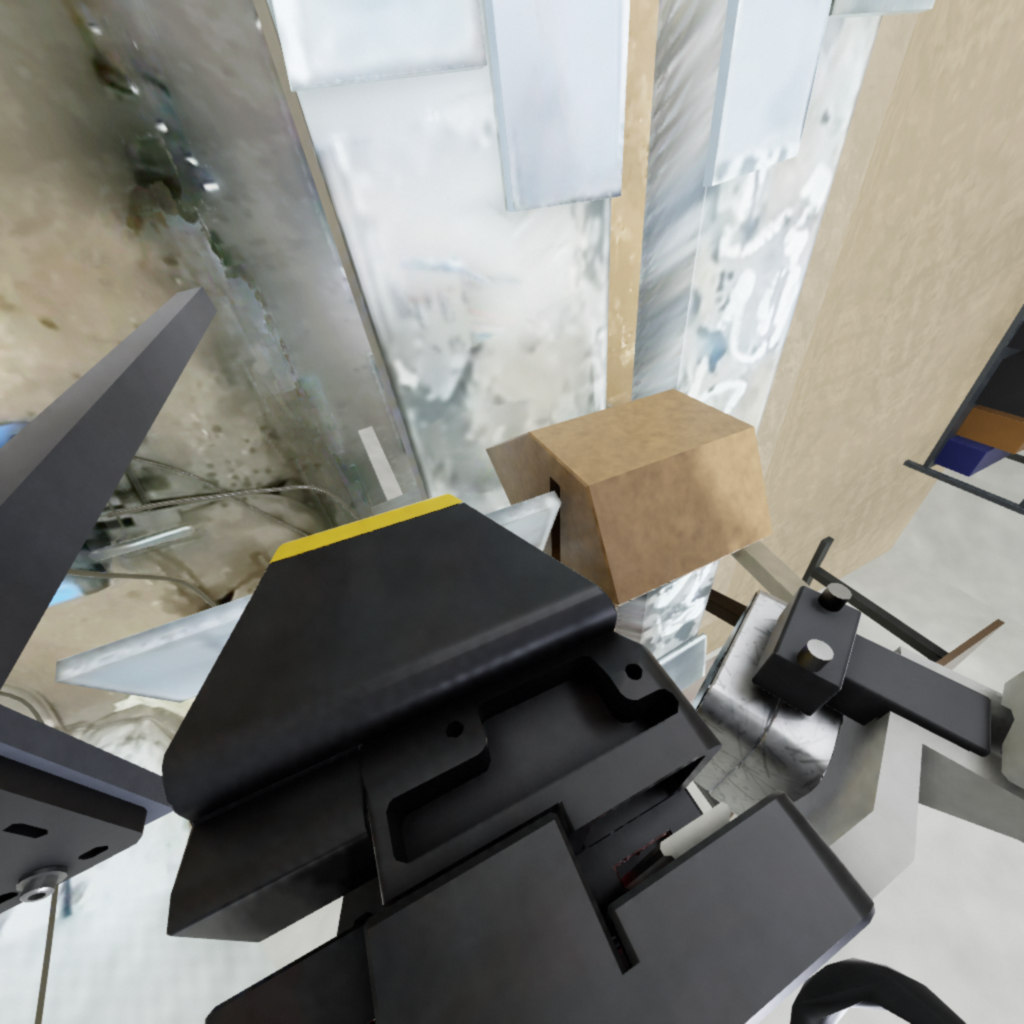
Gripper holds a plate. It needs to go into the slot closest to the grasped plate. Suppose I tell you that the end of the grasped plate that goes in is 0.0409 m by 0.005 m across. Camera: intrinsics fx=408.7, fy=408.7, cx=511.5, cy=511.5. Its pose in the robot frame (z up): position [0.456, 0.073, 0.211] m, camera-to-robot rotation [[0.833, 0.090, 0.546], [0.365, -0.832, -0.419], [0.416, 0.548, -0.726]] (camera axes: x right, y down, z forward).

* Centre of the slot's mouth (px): (555, 532)
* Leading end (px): (547, 528)
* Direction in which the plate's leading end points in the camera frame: [0.91, -0.32, 0.28]
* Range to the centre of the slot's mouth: 13.9 cm
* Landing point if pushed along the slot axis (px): (550, 527)
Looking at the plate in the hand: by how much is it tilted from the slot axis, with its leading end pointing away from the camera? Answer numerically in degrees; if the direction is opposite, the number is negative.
0.1
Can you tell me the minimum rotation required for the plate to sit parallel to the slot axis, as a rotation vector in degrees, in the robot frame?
[0, 0, 0]
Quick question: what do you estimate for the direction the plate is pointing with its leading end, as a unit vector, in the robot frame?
[0.88, 0.48, 0.00]
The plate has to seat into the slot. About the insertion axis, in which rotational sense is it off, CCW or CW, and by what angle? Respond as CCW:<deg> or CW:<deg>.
CW:22.0
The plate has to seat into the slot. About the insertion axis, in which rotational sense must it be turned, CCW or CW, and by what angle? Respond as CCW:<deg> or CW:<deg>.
CCW:22.0
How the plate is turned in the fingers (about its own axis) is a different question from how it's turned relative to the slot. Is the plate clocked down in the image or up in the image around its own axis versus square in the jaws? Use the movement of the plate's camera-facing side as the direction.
Down
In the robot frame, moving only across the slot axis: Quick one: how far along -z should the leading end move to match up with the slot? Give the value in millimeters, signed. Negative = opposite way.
-3.3
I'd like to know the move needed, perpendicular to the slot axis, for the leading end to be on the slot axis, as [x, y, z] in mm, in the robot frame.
[-0.1, 0.2, 3.3]
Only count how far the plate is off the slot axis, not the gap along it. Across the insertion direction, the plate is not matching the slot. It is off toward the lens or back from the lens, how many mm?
Back from the lens, 2.5 mm.
